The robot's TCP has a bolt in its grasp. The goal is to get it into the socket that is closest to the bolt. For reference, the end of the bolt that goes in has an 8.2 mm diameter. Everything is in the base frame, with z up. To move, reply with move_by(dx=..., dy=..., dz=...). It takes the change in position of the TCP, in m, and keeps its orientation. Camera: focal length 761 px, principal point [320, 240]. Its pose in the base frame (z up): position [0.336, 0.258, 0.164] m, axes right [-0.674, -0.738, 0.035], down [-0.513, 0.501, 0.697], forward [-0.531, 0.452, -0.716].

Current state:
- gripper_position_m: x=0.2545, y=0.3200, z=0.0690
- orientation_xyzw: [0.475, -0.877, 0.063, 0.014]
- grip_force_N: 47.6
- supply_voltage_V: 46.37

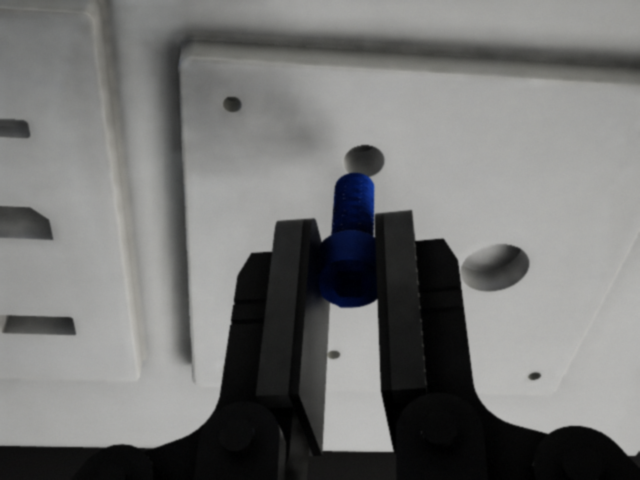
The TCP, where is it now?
x=0.2545, y=0.3200, z=0.0690
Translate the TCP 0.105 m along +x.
move_by(dx=0.1050, dy=0.0000, dz=0.0000)
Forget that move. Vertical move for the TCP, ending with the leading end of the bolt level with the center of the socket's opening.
move_by(dx=0.0000, dy=0.0000, dz=-0.0107)
